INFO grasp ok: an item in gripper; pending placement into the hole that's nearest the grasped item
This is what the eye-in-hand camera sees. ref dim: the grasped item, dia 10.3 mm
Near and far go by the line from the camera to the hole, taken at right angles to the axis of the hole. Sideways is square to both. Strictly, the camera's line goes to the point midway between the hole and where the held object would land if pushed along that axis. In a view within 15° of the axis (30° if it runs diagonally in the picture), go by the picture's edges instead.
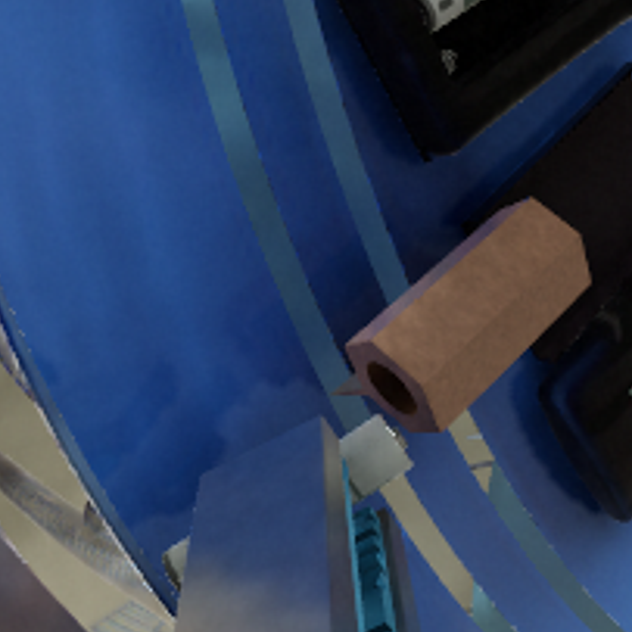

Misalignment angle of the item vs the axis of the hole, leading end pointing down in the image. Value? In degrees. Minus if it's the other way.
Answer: 9
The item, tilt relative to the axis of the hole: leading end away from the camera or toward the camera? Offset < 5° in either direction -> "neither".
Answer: toward
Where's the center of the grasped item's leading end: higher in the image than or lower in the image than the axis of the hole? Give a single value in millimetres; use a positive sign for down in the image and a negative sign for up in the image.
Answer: 6.9
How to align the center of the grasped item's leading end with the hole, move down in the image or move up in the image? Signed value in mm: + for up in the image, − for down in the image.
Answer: 6.9
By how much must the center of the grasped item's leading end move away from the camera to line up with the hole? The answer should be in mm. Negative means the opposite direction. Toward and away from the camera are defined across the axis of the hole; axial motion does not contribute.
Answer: 4.4
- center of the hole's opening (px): [391, 389]
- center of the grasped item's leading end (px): [402, 435]
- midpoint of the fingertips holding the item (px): [302, 508]
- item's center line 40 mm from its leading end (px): [200, 566]
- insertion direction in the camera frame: [0.70, -0.57, 0.43]
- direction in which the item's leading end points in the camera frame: [0.83, -0.55, 0.09]
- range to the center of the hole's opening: 15.7 cm
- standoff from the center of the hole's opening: 5.9 mm
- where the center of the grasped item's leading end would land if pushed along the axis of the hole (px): [426, 412]
